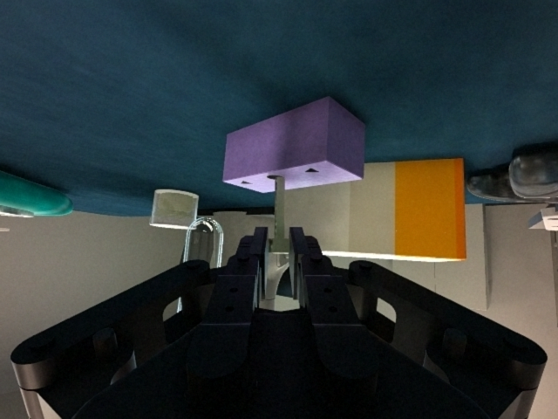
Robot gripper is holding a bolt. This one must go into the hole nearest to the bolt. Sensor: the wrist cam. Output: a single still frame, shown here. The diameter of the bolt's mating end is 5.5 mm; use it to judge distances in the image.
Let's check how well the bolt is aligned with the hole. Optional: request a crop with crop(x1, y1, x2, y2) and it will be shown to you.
crop(240, 150, 340, 250)
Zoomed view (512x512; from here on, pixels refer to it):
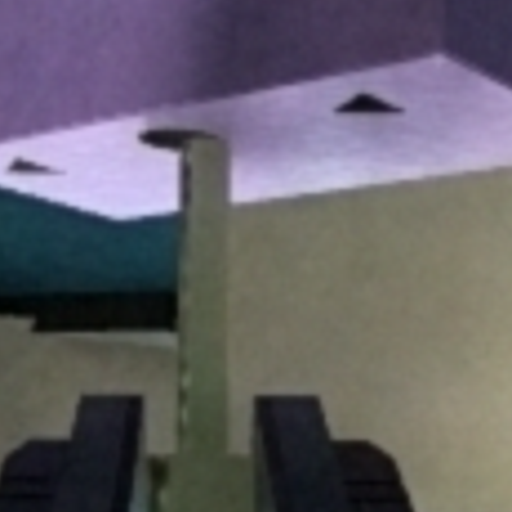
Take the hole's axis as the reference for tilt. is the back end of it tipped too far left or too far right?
right
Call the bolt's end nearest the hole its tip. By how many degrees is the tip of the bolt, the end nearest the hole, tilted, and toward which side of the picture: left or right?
3° to the left
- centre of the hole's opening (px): (180, 140)
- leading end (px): (205, 143)
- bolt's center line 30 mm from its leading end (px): (202, 417)
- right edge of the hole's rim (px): (223, 143)
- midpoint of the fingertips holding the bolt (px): (198, 508)
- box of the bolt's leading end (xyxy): [180, 135, 230, 150]
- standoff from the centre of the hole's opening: 0.9 mm
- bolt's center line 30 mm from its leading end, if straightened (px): (186, 418)
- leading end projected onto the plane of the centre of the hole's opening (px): (206, 135)
